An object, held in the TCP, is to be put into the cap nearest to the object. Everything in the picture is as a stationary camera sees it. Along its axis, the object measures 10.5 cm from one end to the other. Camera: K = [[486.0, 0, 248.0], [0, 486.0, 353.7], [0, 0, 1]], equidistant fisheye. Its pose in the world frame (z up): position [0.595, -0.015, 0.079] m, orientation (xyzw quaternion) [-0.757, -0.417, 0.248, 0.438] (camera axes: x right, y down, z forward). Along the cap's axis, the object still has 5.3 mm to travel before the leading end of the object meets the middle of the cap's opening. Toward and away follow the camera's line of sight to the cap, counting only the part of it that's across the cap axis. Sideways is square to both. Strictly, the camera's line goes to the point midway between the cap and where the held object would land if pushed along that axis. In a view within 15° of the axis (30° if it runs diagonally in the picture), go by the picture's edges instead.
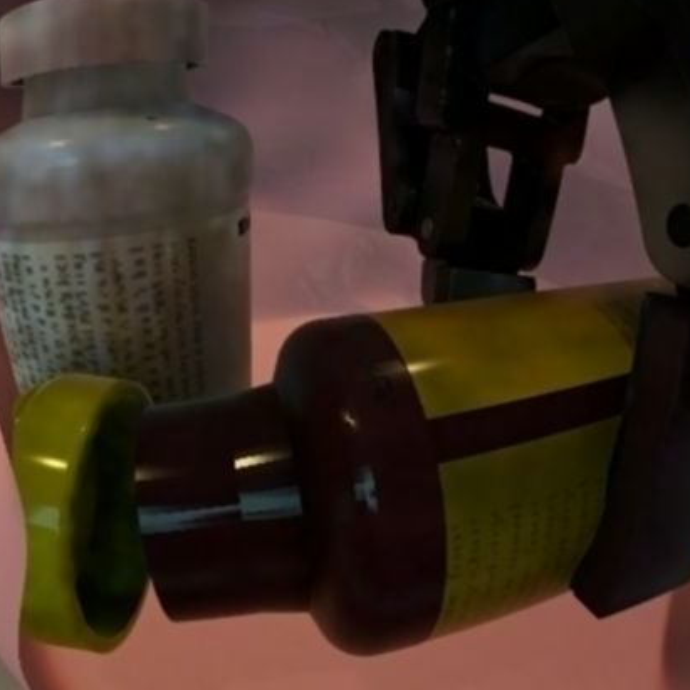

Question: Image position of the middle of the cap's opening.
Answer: (126, 518)
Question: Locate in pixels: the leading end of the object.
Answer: (164, 514)
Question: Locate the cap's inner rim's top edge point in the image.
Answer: (140, 399)
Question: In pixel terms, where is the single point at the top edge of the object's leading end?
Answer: (153, 410)
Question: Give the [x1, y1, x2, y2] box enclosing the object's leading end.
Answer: [135, 407, 186, 622]
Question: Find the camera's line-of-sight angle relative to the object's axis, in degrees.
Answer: 79
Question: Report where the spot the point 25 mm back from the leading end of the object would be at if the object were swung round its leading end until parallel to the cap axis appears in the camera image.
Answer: (341, 527)
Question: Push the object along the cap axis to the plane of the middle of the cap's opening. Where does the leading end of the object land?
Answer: (129, 510)
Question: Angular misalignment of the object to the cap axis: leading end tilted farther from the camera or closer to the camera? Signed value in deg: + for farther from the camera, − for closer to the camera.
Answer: -3
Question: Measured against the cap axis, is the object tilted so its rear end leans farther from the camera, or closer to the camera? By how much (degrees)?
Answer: 3° farther
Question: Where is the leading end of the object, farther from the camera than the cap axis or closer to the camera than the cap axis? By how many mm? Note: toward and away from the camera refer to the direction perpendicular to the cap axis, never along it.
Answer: 1.2 mm farther
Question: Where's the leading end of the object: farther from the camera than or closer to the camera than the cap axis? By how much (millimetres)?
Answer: 1.2 mm farther
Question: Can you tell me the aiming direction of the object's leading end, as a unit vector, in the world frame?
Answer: [-0.44, -0.89, -0.10]
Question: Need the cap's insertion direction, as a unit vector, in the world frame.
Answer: [-0.62, -0.79, 0.00]
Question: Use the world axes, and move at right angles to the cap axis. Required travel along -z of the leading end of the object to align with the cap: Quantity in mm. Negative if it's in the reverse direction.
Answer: -0.1
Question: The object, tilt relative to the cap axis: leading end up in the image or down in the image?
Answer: Down
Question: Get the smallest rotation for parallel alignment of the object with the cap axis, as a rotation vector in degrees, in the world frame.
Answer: [-5, 4, -12]
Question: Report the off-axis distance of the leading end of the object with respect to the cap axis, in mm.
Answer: 1.7
